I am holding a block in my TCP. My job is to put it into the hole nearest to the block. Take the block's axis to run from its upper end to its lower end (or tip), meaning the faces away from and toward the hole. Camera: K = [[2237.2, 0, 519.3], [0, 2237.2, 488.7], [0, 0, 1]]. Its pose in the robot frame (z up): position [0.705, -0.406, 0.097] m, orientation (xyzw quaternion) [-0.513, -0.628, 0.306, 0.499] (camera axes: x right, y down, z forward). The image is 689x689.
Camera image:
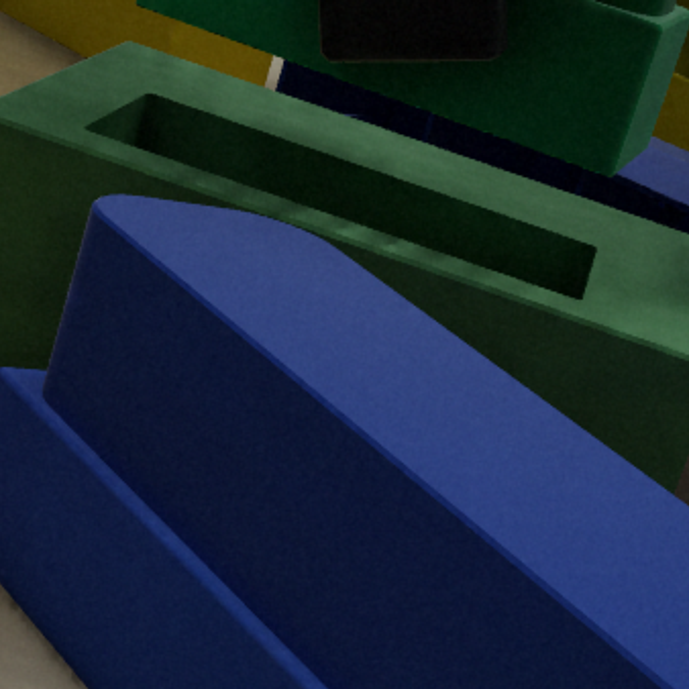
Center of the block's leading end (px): (400, 79)
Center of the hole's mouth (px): (354, 191)
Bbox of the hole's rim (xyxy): [81, 92, 597, 301]
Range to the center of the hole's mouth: 29.6 cm
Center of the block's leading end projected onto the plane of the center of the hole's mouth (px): (364, 196)

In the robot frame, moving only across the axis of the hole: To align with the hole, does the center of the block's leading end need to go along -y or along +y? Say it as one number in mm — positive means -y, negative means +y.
1.5

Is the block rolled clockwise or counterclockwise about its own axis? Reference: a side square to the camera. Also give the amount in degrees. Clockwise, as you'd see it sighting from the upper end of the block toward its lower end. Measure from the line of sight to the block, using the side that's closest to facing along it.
12.0° clockwise

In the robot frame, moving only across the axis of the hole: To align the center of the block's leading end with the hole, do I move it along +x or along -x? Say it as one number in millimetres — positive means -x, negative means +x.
1.3

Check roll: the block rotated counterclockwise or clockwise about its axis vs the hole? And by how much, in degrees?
6.5° clockwise

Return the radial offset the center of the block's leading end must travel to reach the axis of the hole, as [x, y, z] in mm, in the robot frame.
[-1.3, -1.5, 0.0]

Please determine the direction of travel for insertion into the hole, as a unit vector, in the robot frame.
[0.00, 0.00, -1.00]

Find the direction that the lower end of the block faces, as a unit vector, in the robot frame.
[0.00, 0.00, -1.00]
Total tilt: 0.3°
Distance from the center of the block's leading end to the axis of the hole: 1.9 mm
